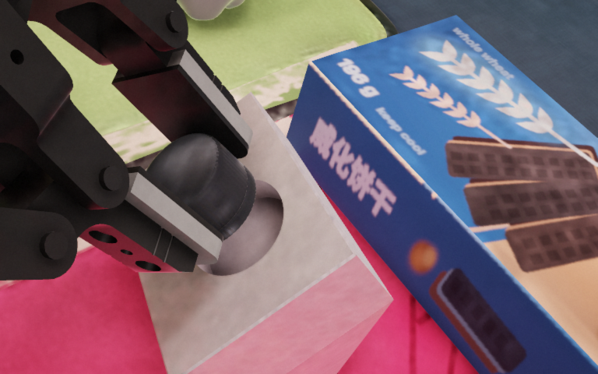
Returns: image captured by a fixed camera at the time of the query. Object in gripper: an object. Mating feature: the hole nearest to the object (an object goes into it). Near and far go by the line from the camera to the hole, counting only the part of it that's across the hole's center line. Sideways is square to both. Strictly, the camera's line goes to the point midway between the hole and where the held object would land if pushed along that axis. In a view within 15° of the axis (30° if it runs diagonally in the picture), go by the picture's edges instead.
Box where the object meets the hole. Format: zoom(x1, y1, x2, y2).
zoom(170, 130, 340, 300)
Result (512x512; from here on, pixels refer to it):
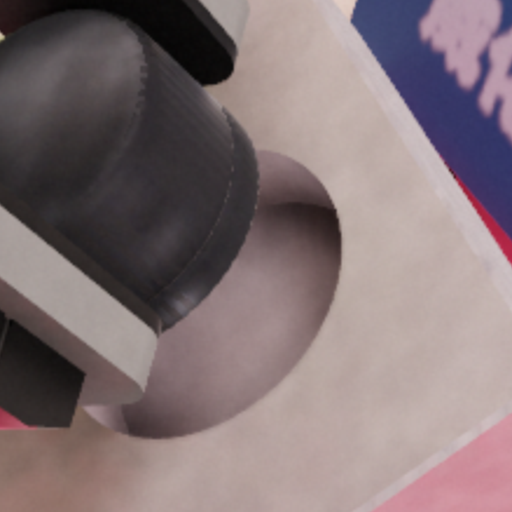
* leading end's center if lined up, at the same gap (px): (152, 248)
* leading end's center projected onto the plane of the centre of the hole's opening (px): (182, 269)
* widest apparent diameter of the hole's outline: 328 px
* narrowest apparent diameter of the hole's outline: 236 px

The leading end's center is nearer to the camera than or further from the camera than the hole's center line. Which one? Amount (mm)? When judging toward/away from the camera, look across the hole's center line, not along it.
3 mm further

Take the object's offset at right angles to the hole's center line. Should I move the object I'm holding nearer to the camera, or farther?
I should move it nearer.
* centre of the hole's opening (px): (196, 288)
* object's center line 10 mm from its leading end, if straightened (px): (81, 175)
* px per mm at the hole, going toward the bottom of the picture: 10.2
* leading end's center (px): (139, 228)
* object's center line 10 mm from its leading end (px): (76, 175)
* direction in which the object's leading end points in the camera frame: [0.48, 0.51, 0.71]
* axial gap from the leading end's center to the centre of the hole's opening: 8 mm

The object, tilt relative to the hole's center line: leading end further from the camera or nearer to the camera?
nearer

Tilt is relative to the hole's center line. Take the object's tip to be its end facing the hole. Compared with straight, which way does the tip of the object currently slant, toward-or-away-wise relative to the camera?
Toward the camera
